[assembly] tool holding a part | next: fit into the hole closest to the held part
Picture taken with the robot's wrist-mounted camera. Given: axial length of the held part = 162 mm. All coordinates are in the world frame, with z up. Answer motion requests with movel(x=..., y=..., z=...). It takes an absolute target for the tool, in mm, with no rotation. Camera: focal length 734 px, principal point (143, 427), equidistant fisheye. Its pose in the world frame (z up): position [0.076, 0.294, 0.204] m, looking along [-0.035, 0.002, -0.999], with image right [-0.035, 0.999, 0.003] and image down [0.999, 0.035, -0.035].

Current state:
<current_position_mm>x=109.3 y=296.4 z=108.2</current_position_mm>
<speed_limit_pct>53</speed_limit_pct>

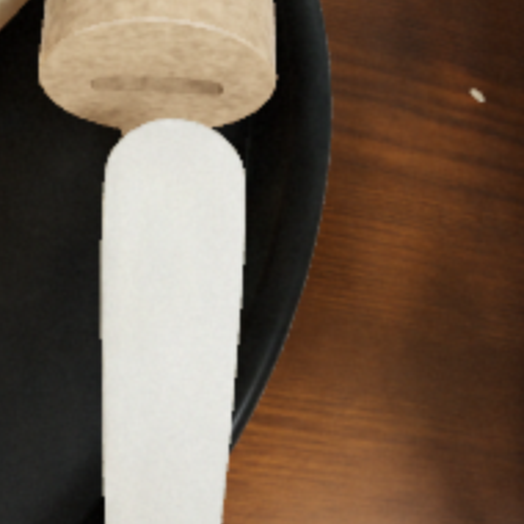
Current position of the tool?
x=109.3 y=296.4 z=108.2
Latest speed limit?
53%
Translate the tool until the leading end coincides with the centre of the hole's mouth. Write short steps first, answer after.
Now at x=109.3 y=296.4 z=108.2
Move by x=-10.5 y=-3.5 z=-6.2
x: 109.3 - 10.5 = 98.8
y: 296.4 - 3.5 = 292.9
z: 108.2 - 6.2 = 102.0
So: movel(x=98.8, y=292.9, z=102.0)
